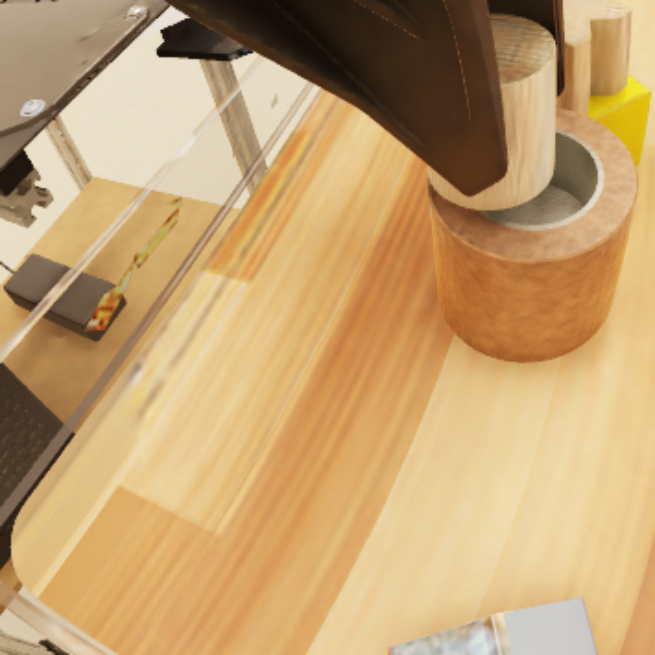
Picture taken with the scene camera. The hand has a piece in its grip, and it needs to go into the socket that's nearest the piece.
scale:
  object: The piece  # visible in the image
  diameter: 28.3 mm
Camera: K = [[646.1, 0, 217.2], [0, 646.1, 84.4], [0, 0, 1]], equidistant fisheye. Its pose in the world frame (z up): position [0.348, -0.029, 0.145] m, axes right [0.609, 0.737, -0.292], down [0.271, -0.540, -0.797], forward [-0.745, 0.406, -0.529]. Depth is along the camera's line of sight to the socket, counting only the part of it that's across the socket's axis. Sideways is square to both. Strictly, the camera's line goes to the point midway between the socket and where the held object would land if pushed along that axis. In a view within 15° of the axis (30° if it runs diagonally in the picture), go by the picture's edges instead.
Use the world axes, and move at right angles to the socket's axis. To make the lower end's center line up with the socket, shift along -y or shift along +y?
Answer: +y

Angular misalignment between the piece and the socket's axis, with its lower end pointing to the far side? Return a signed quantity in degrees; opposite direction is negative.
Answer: -4

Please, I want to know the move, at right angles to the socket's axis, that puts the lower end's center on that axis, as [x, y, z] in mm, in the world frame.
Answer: [8.0, 5.3, 0.0]

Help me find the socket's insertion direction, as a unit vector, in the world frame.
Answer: [0.00, 0.00, -1.00]

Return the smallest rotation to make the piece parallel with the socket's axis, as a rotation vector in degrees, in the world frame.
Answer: [3, 2, 0]

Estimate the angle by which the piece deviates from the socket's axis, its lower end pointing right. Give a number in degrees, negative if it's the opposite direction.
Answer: 0

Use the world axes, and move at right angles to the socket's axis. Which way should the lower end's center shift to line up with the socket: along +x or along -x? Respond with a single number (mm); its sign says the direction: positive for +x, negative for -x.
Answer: 8.0

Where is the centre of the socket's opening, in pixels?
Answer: [533, 174]

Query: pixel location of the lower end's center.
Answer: [490, 166]

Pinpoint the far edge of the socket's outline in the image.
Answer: [531, 129]

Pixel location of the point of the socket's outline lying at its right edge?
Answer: [598, 172]

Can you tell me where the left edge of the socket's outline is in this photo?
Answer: [468, 175]

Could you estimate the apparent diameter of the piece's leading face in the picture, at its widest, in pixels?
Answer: 126

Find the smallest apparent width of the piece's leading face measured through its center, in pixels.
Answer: 84

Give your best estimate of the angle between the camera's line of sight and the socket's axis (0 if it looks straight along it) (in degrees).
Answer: 45

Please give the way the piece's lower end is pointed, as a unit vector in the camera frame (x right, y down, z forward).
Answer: [0.27, 0.83, 0.48]

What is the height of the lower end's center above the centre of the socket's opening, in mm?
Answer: 3.2

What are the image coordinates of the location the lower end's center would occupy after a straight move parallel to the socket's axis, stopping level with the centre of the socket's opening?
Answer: [491, 176]
